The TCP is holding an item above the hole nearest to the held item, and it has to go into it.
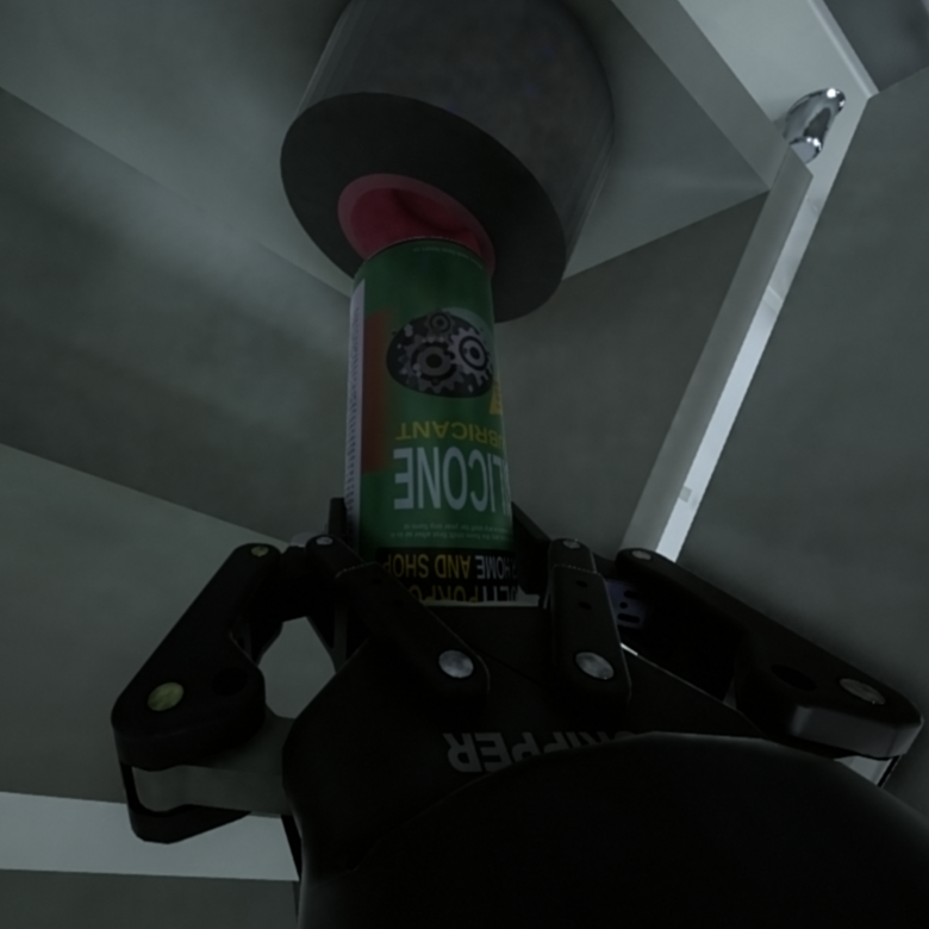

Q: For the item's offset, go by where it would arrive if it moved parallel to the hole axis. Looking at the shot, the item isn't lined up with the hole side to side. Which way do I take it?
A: Left

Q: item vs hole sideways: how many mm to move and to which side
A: 11.0 mm, left

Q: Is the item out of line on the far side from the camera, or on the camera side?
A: On the camera side, 3.2 mm.

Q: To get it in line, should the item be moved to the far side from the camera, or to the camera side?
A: To the far side from the camera, 3.2 mm.

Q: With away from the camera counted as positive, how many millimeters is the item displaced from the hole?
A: -3.2 mm

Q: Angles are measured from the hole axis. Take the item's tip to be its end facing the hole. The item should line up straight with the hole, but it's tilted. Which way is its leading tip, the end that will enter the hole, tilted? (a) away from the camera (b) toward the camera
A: a

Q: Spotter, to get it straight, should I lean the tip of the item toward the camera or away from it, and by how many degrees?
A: Toward the camera, 18°

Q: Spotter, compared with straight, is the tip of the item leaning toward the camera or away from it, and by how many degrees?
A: Away from the camera, 18°

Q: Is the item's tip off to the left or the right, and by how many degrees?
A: The left, 20°

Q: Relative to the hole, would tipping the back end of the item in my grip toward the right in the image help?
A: No
